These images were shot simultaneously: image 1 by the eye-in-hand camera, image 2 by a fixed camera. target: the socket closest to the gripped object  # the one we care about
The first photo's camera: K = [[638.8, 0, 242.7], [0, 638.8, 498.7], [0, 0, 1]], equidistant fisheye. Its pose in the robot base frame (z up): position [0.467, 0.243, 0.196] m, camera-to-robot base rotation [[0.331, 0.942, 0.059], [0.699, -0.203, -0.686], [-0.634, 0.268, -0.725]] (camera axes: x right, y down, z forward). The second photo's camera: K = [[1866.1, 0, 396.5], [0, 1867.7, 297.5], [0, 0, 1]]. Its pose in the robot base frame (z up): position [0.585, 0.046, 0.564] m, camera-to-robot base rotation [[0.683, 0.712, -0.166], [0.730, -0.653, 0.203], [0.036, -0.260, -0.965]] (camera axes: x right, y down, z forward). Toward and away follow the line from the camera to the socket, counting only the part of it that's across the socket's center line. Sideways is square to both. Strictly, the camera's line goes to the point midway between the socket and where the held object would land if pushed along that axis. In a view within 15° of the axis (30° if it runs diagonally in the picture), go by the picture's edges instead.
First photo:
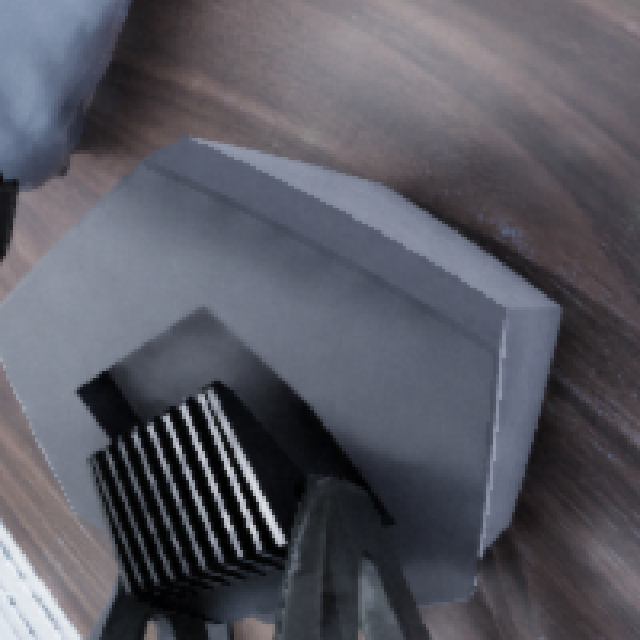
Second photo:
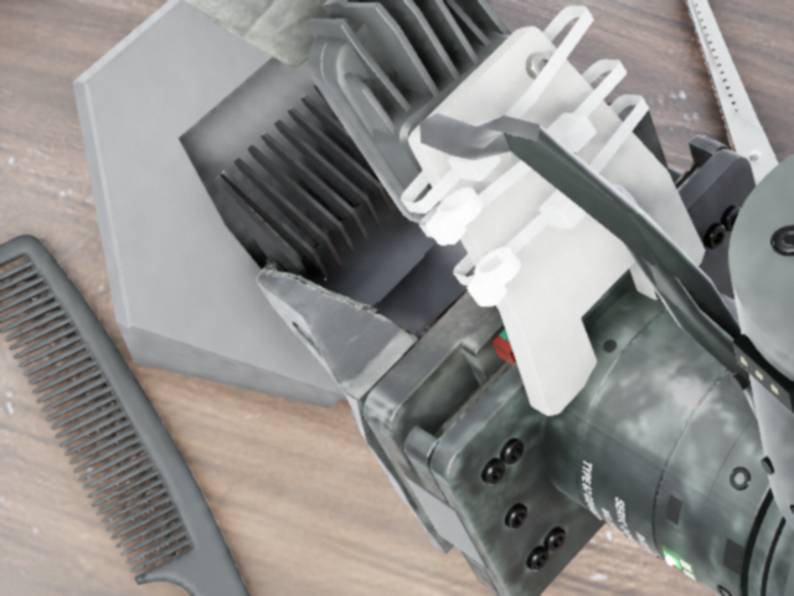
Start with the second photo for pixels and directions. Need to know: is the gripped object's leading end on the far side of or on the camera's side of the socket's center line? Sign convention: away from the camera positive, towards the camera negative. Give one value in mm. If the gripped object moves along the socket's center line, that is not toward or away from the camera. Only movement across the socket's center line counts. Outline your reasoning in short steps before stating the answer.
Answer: The second photo: leading end at (331, 205), socket at (310, 168)
The first photo: leading end at (230, 509), socket at (220, 456)
Let g be the gap along the axis, d the offset away from the second photo's camera, and s the offset downward in the second photo
s ≈ 8.6 mm
In the second photo it looks 7.0 mm out along the axis: 0.32 g + 0.95 d - 0.03 s = 7.0
In the first photo it looks 8.2 mm out along the axis: 0.77 g - 0.16 d + 0.62 s = 8.2
Solving: g = 5.0 mm, d = 6.0 mm
Answer: 6.0

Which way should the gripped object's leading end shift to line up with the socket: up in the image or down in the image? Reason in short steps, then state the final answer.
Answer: Leading end at (331, 205), socket at (310, 168)
Gap along the axis ≈ 5.0 mm
Pushed straight in, it lands at (325, 204)
Its miss has a component of 33.0 px down in the image
Scale that way ≈ 3.82 px/mm
Offset = 33.0 / 3.82 = 8.6 mm
Answer: up

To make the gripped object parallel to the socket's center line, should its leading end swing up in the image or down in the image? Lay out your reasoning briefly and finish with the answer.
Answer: Leading end at (331, 205)
10 mm back along its center line: (345, 204)
If it were straight, that would be at (344, 208)
The difference has a component of 3.9 px up in the image
At about 3.92 px/mm, that's 3.9 / 3.92 = 1.0 mm
Its tail end leans asin(1.0 / 10) = 6° that way, so its leading end points down in the image
Answer: up

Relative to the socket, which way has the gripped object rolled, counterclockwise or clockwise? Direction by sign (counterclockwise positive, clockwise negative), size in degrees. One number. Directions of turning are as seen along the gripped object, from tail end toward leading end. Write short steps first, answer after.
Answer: Across its leading end, its midline runs from (267, 130) to (393, 278)
Matched to the socket, that would run from (269, 129) to (391, 280)
So it's rolled about 1° counterclockwise
Answer: 1
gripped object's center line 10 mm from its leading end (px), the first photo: (212, 541)
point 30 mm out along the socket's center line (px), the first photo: (151, 563)
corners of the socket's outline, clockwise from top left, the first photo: (64, 398), (222, 293), (398, 525), (219, 564)
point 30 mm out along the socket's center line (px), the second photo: (348, 174)
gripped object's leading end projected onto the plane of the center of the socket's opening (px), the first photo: (239, 493)
